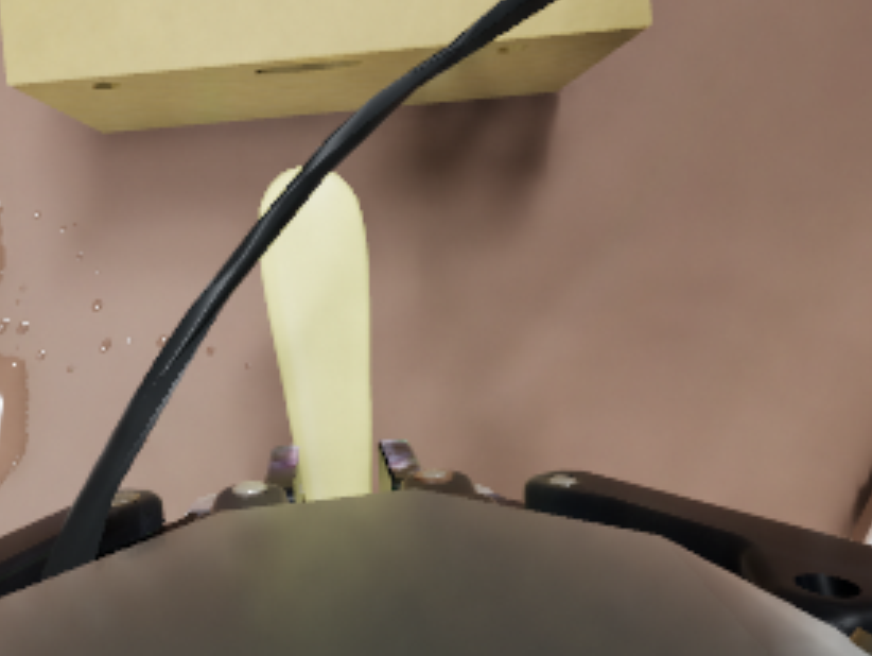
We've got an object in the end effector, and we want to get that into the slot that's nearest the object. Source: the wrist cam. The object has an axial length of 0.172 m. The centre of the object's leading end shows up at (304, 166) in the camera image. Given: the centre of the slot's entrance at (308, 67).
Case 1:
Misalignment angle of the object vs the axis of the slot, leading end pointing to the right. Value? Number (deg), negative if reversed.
-0.3
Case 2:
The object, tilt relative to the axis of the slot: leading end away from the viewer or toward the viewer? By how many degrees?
Away, 1.2°
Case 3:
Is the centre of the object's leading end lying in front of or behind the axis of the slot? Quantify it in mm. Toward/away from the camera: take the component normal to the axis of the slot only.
Can't tell exactly from this view: somewhere between 12 mm in front and 0 mm. A closer look or another angle would help.
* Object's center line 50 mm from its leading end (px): (326, 398)
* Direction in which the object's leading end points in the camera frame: [-0.09, -1.00, -0.01]
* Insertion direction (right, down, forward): [-0.09, -1.00, -0.03]
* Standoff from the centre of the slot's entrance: 22 mm
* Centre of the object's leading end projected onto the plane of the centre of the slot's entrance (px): (295, 63)
